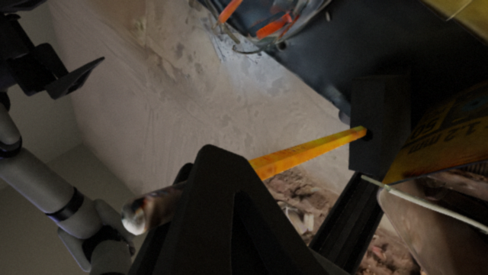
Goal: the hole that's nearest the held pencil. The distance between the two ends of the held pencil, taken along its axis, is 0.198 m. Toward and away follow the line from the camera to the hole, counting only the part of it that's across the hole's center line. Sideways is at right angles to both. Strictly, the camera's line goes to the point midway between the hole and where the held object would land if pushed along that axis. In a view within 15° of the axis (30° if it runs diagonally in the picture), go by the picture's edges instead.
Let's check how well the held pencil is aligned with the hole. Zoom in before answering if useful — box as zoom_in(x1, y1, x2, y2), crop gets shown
zoom_in(320, 80, 420, 180)
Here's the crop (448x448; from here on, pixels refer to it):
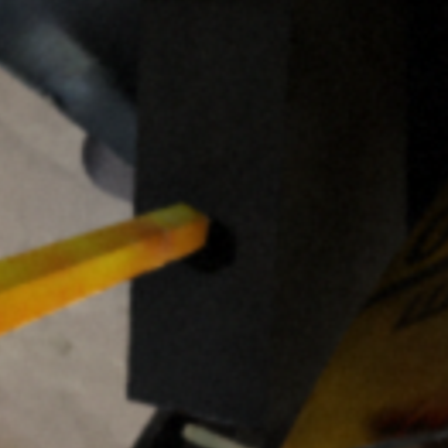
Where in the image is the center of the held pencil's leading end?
x=206, y=220
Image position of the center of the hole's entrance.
x=206, y=245
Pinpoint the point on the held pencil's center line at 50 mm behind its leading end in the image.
x=119, y=252
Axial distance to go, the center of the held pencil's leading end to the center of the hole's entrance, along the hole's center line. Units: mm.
1 mm
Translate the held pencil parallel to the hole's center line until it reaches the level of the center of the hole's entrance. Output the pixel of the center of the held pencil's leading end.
x=209, y=218
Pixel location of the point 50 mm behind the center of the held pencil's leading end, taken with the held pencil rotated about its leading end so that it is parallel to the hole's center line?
x=56, y=292
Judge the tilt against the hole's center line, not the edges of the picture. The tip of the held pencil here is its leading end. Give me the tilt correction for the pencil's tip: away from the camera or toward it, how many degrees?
Toward the camera, 12.2°
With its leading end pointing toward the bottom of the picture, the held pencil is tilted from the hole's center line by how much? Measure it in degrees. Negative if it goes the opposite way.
+1.0
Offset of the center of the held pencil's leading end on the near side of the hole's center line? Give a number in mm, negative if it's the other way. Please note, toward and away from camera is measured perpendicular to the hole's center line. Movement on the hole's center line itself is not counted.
+3
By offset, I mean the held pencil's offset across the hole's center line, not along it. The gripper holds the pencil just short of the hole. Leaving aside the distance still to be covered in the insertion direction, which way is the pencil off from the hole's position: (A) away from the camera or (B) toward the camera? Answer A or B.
B
